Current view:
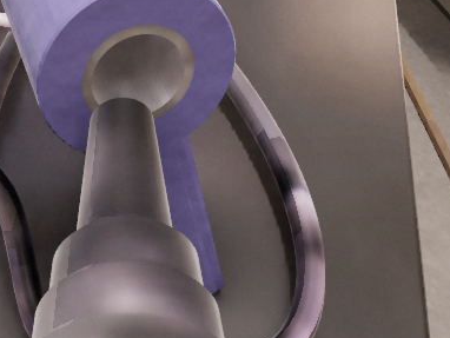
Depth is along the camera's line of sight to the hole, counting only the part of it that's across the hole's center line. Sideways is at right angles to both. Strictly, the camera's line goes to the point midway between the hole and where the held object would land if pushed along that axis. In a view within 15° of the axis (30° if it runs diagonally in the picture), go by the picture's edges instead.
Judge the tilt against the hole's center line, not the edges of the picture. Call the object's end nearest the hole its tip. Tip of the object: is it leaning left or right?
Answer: Right.
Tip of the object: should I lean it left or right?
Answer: Left.
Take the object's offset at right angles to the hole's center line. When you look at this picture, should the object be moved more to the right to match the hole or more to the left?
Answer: right
